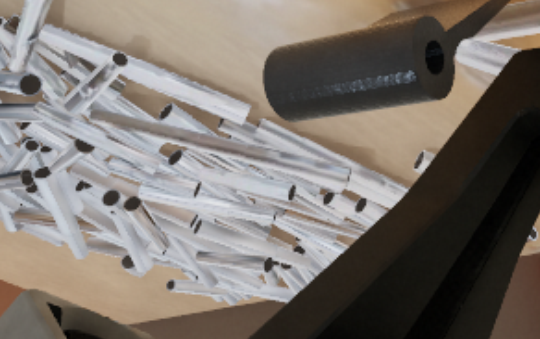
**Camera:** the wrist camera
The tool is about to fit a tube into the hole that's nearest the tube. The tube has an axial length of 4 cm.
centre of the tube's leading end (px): (466, 50)
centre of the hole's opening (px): (434, 57)
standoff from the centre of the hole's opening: 7.7 mm
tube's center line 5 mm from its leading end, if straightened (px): (488, 46)
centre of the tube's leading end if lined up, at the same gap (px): (467, 51)
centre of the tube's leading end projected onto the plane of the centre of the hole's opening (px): (433, 56)

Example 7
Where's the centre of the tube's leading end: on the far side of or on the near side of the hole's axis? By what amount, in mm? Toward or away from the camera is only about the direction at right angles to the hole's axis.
near side, 0.5 mm

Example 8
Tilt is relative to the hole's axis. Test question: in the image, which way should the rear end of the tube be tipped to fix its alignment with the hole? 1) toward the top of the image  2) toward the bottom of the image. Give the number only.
1

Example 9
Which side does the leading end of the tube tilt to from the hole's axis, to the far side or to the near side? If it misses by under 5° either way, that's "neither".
far side

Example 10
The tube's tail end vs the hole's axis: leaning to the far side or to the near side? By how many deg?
near side, 21°

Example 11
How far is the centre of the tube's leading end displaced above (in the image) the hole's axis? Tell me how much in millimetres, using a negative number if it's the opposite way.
0.2
